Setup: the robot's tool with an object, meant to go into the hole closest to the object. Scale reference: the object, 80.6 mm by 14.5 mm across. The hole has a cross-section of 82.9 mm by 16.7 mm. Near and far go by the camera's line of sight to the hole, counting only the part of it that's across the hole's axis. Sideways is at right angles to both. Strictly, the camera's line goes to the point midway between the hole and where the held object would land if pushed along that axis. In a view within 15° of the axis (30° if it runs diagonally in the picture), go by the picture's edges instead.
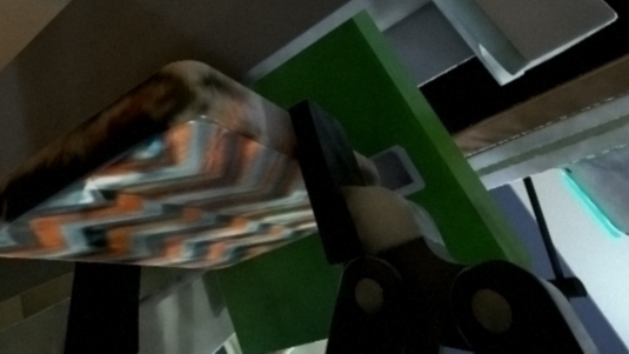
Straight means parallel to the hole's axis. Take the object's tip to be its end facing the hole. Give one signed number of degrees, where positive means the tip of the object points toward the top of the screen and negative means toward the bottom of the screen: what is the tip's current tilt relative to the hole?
-19
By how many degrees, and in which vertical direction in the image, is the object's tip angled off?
19° down
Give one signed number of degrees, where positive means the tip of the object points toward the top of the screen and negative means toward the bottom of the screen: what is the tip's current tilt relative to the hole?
-19
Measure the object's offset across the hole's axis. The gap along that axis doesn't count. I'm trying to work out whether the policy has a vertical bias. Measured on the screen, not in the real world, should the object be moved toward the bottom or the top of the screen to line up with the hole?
Bottom
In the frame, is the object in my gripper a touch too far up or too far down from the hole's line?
up
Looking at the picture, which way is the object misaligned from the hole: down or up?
Up
